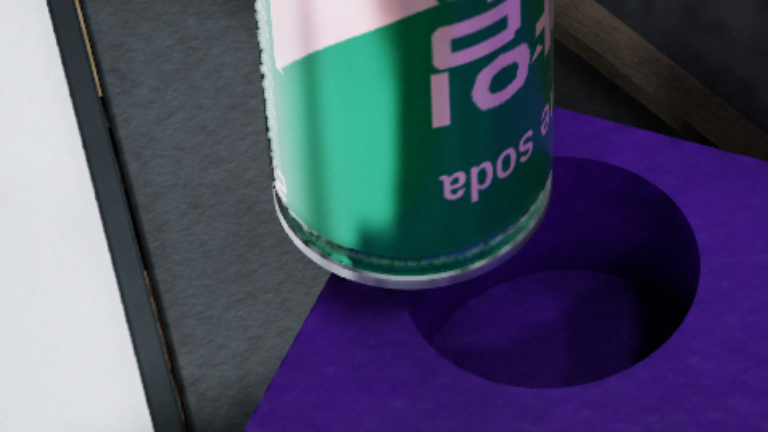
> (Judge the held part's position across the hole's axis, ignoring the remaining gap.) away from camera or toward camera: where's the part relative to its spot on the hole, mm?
away from camera, 15 mm
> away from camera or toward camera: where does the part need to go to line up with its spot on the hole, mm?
toward camera, 15 mm
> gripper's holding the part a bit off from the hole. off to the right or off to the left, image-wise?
to the left
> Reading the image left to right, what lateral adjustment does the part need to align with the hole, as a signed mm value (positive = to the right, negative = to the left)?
+23 mm
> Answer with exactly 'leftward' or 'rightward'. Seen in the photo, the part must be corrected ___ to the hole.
rightward
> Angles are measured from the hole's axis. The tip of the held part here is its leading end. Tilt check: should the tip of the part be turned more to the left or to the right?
right
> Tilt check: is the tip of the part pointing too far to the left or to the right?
left
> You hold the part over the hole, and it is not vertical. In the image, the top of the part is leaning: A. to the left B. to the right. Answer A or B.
B
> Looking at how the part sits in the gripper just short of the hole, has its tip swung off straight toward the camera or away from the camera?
Its tip has swung 2° toward the camera.
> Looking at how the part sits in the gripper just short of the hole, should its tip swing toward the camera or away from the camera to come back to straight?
Its tip should swing 2° away from the camera.
